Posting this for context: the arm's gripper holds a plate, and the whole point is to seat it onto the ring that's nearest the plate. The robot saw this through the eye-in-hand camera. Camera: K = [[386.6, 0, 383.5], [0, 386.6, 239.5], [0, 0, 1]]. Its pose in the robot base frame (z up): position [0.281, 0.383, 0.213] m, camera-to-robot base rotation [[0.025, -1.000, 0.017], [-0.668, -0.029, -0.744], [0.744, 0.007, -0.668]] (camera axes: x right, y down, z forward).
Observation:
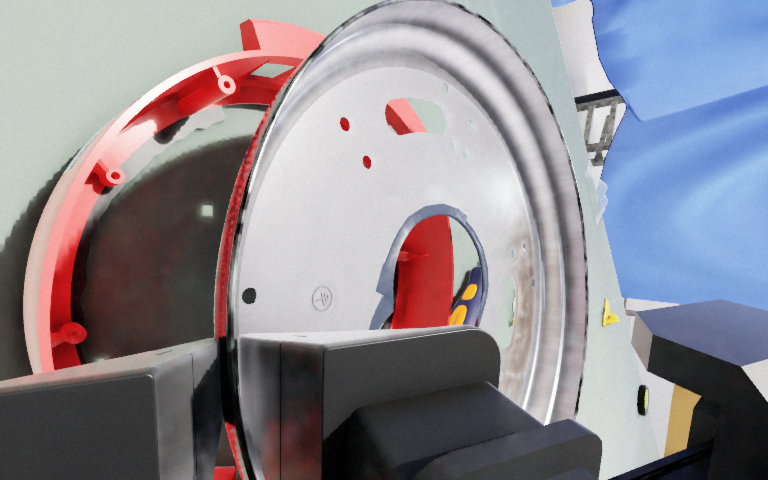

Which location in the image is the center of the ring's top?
(337, 274)
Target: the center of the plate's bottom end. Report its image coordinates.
(420, 283)
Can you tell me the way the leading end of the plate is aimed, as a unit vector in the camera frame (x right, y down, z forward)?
[-0.71, 0.05, 0.70]
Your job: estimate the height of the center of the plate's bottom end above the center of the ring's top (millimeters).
39 mm
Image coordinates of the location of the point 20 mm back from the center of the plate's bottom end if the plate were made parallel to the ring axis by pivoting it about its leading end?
(456, 287)
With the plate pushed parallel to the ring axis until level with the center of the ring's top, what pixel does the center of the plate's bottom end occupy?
(361, 277)
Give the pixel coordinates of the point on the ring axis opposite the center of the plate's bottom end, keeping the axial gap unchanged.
(396, 280)
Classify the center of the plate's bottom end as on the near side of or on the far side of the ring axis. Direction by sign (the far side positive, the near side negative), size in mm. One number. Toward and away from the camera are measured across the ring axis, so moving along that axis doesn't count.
18
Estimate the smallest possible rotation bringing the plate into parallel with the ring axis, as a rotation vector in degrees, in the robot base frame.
[3, -3, 0]
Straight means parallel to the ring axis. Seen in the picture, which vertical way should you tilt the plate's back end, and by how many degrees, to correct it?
Down, 3°
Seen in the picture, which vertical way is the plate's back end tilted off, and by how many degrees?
Up, 3°
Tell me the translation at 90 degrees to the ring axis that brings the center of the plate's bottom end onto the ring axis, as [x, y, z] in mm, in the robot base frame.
[2.2, 17.4, 0.0]
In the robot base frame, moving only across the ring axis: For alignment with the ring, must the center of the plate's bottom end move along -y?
No
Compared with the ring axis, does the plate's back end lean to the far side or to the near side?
Near side
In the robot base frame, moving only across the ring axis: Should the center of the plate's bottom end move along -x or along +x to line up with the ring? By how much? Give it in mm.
+x, 2 mm
